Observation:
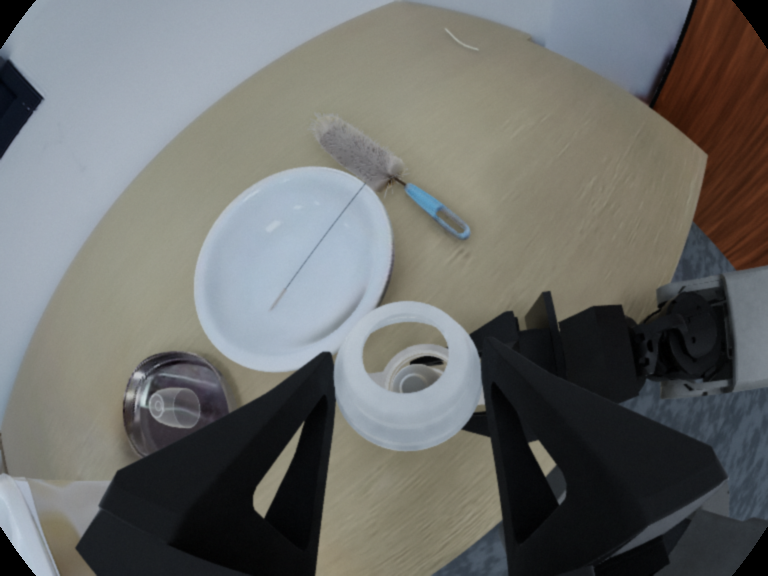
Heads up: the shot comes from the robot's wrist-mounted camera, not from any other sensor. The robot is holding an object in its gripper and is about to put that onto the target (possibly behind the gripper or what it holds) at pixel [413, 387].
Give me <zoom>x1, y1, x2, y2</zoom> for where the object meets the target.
<zoom>360, 260, 560, 460</zoom>
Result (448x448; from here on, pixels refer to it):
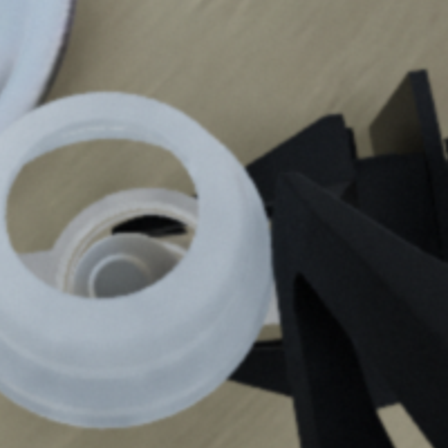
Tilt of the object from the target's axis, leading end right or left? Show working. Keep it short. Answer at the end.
Leading end at (107, 265)
20 mm back along its center line: (102, 215)
If it were straight, that would be at (92, 256)
The difference has a component of 10.1 px right
At about 7.67 px/mm, that's 10.1 / 7.67 = 1.3 mm
Its tail end leans asin(1.3 / 20) = 4° that way, so its leading end points left
=> left
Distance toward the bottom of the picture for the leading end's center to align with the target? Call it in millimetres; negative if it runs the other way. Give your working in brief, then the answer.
Leading end at (107, 265), target at (119, 285)
Gap along the axis ≈ 20.4 mm
Pushed straight on, it lands at (117, 272)
Its miss has a component of 13.0 px toward the top of the picture
Scale that way ≈ 5.33 px/mm
Offset = 13.0 / 5.33 = 2.4 mm
=> 2.4
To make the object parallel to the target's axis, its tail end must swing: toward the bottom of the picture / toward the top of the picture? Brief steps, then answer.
Leading end at (107, 265)
20 mm back along its center line: (102, 215)
If it were straight, that would be at (92, 256)
The difference has a component of 41.3 px toward the top of the picture
At about 7.6 px/mm, that's 41.3 / 7.6 = 5.4 mm
Its tail end leans asin(5.4 / 20) = 16° that way, so its leading end points toward the bottom of the picture
=> down
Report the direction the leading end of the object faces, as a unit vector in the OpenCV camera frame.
[0.10, 0.59, 0.80]
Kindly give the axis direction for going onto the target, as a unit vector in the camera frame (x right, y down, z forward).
[0.17, 0.34, 0.92]
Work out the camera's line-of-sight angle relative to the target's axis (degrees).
5
